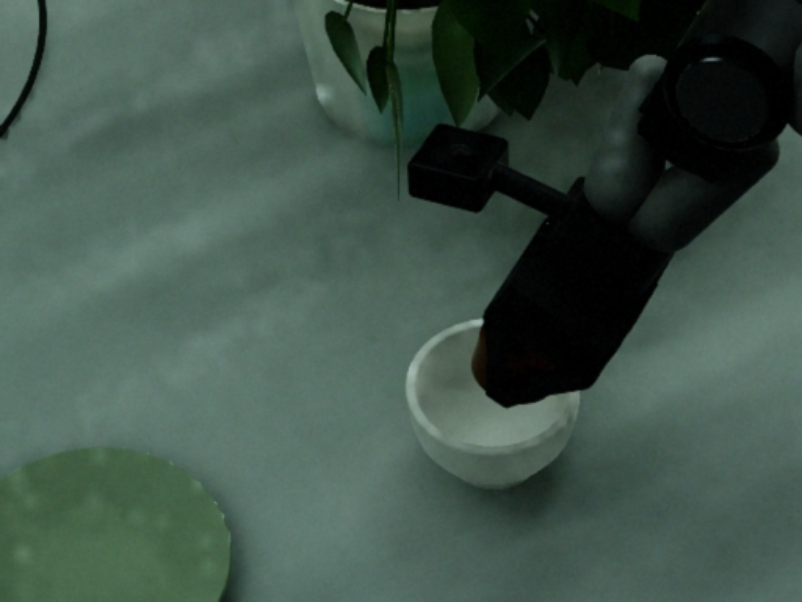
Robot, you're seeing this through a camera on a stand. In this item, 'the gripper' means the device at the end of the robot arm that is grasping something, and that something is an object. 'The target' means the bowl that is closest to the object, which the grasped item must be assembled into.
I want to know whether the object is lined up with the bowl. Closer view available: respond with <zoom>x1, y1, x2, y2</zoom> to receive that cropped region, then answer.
<zoom>330, 170, 730, 570</zoom>
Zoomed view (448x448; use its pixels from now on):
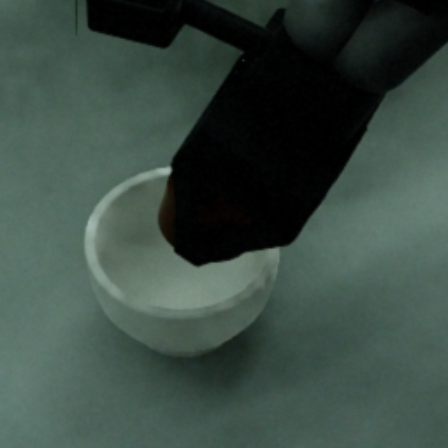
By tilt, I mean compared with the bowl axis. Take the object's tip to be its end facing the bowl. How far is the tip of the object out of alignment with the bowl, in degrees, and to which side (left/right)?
12.6 degrees, left
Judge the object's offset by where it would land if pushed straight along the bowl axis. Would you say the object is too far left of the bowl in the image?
No
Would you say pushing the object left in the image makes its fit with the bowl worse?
No
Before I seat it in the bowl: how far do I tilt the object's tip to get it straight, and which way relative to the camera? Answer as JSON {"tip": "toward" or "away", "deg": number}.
{"tip": "away", "deg": 3.3}
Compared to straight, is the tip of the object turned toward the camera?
Yes
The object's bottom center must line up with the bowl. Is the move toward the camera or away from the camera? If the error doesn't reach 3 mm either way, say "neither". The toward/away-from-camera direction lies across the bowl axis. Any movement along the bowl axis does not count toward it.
away
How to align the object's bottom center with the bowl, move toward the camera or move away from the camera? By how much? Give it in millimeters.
away, 10.3 mm
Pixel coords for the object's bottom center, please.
(205, 226)
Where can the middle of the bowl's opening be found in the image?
(182, 239)
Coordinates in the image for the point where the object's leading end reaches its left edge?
(157, 220)
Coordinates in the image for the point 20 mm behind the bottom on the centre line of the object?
(214, 199)
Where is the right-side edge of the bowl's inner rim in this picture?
(270, 238)
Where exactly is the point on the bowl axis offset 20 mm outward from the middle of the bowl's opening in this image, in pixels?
(181, 213)
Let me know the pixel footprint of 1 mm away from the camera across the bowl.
1.6
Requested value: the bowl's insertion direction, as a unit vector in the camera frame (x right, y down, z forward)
[0.04, 0.65, 0.76]
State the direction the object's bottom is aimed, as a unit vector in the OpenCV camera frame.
[-0.18, 0.68, 0.71]
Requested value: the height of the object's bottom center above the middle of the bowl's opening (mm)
22.3 mm
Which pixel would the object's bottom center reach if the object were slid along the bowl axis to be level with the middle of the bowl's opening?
(205, 255)
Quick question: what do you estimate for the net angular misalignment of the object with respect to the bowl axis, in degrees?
13.0°
